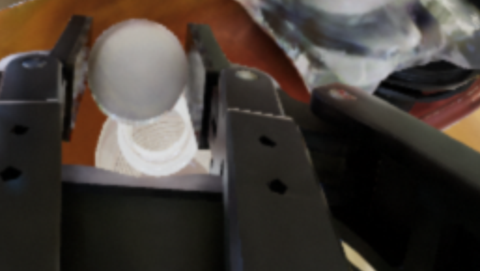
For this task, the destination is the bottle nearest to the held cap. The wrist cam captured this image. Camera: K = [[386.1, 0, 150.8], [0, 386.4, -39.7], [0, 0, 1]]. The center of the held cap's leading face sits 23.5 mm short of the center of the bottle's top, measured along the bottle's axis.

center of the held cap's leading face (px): [136, 76]
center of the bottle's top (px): [155, 117]
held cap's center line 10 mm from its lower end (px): [137, 69]
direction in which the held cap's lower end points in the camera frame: [-0.05, 0.45, 0.89]
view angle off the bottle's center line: 18.2°
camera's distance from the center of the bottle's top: 15.0 cm
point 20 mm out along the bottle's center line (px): [151, 97]
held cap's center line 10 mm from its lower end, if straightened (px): [133, 62]
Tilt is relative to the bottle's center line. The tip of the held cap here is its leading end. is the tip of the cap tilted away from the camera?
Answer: yes
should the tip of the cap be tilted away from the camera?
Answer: no
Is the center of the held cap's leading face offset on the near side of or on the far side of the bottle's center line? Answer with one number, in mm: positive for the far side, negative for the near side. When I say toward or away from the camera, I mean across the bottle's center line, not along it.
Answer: 6.7
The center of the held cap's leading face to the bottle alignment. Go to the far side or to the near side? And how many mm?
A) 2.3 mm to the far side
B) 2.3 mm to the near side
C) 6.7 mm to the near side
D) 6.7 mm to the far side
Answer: C
